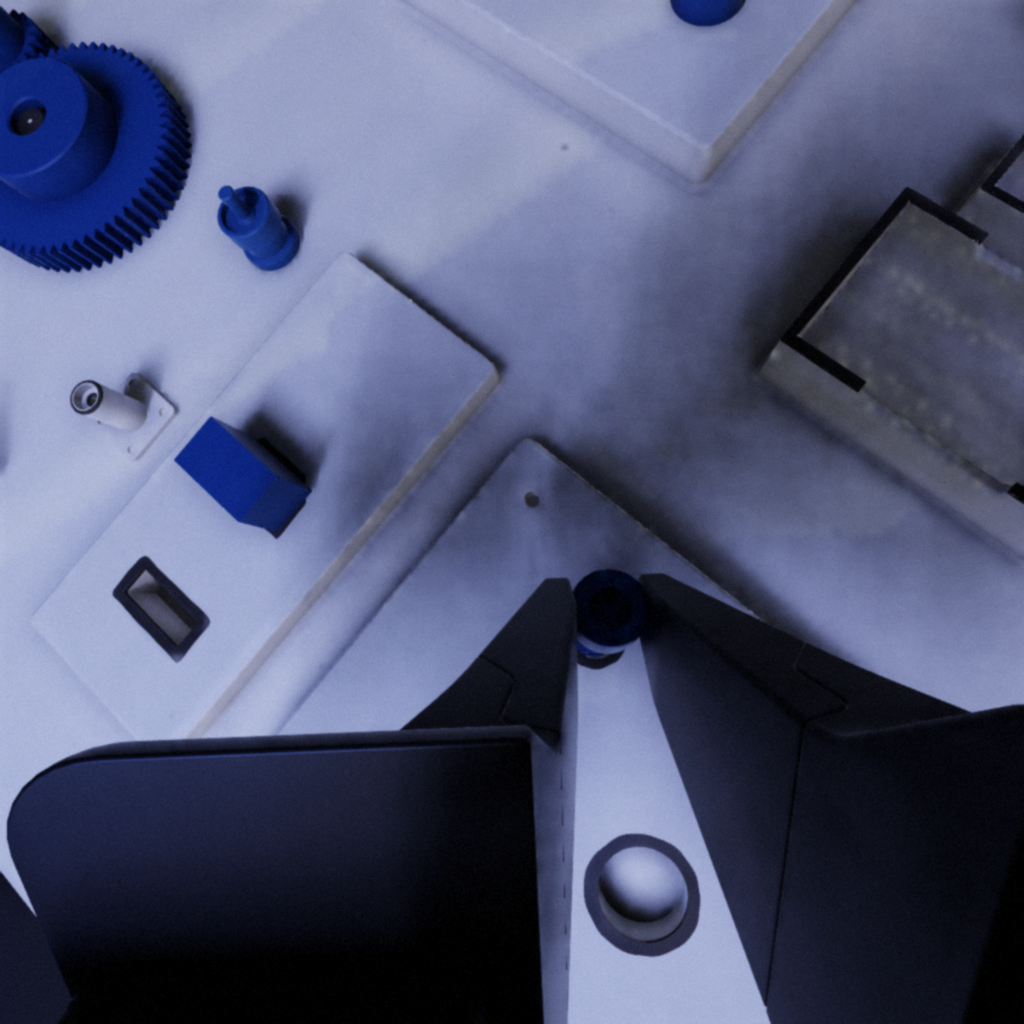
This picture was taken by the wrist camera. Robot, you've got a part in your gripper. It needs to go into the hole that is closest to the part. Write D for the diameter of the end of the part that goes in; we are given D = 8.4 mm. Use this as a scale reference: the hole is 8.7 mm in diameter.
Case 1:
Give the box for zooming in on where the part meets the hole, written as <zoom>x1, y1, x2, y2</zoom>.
<zoom>540, 600, 640, 700</zoom>
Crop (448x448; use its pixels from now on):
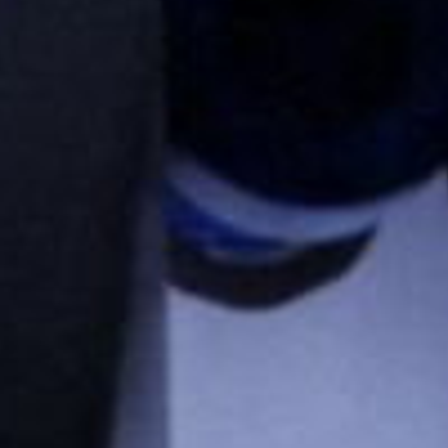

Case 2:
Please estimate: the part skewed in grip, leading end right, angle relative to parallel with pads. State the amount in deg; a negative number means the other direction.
0

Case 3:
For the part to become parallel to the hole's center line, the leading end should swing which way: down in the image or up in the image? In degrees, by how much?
up, 11 degrees

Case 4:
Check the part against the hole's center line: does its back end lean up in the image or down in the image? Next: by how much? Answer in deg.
up, 11 degrees

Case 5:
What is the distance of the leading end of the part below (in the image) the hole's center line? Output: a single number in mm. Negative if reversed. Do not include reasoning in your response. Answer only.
-0.2

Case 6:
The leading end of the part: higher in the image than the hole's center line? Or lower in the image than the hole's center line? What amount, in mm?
higher, 0.2 mm

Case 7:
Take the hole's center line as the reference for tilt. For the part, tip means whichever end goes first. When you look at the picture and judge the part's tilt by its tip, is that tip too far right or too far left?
The tip is too far left.

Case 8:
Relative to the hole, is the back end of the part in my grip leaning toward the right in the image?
Yes

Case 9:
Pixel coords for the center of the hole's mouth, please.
(249, 167)

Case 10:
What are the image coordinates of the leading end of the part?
(239, 166)

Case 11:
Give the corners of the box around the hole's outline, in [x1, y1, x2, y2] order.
[153, 70, 346, 265]

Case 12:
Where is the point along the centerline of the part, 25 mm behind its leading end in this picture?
(296, 62)

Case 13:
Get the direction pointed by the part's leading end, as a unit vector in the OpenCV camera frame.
[0.04, 0.34, 0.94]

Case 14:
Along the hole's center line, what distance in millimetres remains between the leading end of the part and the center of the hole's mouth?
Hard to tell when looking along the axis: about 0 to 5 mm. A look from the side would help.

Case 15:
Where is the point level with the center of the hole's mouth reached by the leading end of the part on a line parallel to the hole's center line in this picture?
(241, 163)

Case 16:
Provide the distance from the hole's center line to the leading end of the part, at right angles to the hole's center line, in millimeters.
0.4 mm
